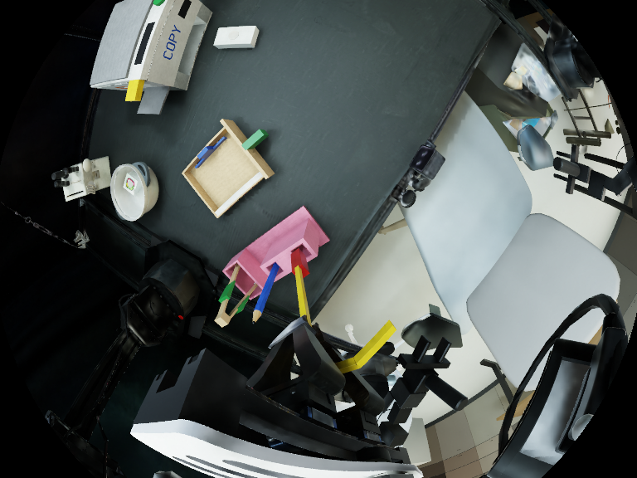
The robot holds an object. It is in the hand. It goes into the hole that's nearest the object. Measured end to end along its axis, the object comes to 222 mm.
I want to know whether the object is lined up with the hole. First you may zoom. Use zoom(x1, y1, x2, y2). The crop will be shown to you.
zoom(250, 220, 350, 320)
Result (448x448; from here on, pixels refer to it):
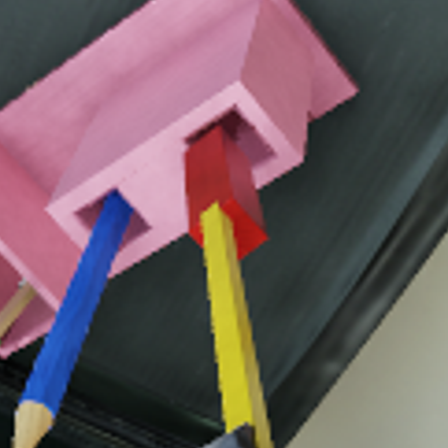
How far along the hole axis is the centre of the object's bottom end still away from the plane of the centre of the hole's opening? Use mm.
5 mm
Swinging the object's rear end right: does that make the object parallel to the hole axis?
no
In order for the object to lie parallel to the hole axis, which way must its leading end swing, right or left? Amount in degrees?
right, 8°
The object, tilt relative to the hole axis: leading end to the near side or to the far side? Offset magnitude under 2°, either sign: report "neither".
far side
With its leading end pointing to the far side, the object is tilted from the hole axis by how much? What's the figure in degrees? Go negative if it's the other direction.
+11
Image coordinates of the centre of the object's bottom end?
x=215, y=156
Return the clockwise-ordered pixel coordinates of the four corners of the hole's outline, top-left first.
x=181, y=140, x=235, y=104, x=277, y=156, x=223, y=190
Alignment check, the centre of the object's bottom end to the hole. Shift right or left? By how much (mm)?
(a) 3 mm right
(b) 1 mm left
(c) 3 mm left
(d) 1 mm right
a
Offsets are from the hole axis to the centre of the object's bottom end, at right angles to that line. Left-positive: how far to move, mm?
-3 mm
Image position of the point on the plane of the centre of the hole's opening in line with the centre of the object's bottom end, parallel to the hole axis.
x=217, y=149
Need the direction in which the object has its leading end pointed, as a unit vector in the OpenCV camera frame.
[-0.14, -0.28, 0.95]
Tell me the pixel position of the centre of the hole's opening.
x=229, y=148
